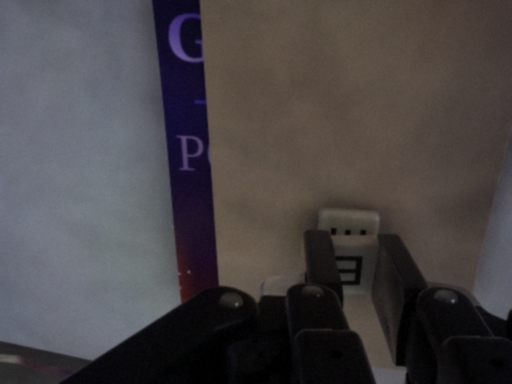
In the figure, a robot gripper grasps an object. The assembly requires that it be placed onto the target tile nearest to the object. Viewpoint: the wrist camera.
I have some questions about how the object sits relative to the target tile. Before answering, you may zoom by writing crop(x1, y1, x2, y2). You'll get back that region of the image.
crop(280, 200, 410, 330)
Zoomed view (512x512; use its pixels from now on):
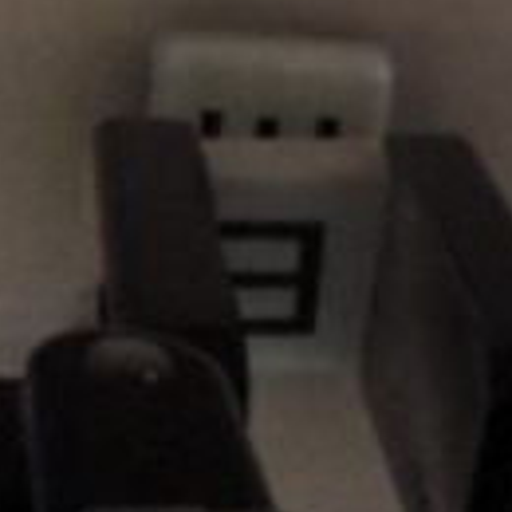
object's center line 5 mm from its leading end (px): (267, 277)
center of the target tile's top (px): (265, 157)
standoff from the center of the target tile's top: 11 mm
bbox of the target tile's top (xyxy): [144, 50, 394, 260]

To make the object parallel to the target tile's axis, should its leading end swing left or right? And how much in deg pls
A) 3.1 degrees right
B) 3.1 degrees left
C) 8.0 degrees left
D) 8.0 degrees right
D

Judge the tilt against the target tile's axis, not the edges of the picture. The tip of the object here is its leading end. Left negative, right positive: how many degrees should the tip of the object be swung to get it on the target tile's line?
8.0°
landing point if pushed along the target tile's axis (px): (264, 153)
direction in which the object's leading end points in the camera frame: [0.02, -0.52, 0.86]
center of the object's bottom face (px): (260, 236)
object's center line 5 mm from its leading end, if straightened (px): (258, 276)

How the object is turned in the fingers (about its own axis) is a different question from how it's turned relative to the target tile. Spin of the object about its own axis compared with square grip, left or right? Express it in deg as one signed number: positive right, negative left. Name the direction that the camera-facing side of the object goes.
-2.8

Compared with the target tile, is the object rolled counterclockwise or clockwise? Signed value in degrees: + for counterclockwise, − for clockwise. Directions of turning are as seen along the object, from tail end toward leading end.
-0.4

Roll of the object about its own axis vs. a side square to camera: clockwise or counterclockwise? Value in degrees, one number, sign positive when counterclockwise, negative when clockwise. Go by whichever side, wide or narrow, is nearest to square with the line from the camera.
-11.9
